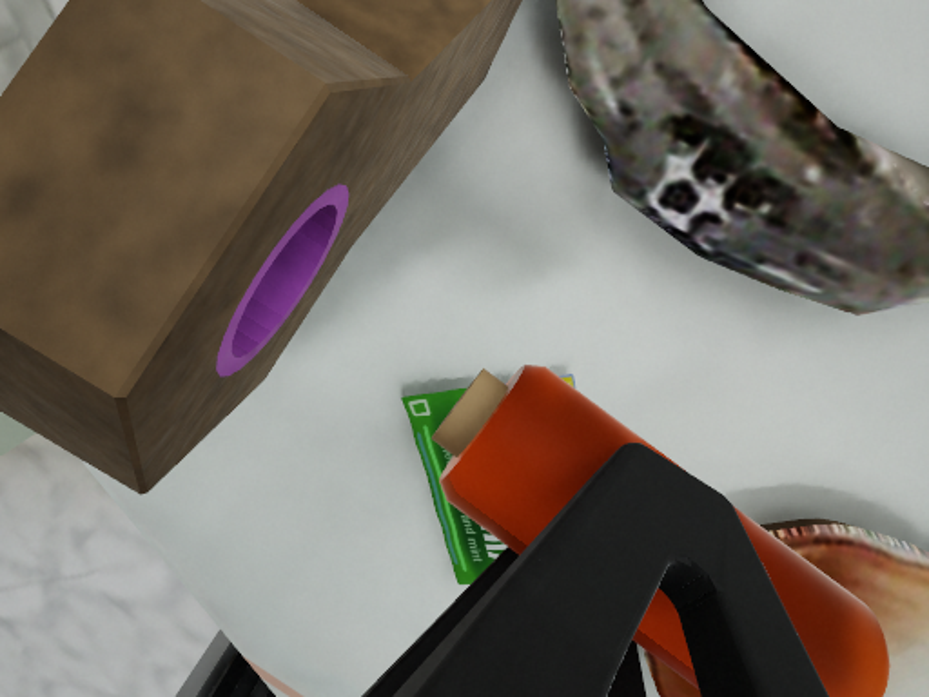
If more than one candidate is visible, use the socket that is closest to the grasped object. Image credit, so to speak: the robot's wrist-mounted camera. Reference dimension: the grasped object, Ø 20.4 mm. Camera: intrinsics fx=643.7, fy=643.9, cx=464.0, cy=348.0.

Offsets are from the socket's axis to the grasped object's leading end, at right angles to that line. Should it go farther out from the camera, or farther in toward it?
Farther out from the camera, 3 mm.
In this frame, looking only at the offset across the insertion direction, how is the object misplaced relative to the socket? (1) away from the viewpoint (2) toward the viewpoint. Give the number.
2
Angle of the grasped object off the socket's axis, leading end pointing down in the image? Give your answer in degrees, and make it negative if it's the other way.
-4
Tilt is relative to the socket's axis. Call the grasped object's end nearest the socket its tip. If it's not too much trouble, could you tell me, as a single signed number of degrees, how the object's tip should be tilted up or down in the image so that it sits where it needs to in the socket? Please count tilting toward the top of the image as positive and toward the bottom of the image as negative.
-4°
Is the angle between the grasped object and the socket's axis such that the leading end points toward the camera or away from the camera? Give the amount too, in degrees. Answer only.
away, 5°
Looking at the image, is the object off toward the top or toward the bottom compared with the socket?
It's off toward the bottom of the image.
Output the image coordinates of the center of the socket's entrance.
(287, 281)
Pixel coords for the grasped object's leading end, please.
(457, 403)
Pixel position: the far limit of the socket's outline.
(301, 291)
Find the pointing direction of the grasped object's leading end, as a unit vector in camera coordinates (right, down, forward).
[-0.80, -0.60, 0.02]
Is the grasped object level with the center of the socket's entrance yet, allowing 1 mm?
no
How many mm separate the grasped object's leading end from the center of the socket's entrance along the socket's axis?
26 mm
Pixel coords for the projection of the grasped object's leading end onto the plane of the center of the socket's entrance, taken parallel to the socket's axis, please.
(276, 289)
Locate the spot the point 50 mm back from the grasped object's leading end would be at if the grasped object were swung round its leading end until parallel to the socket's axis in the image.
(779, 606)
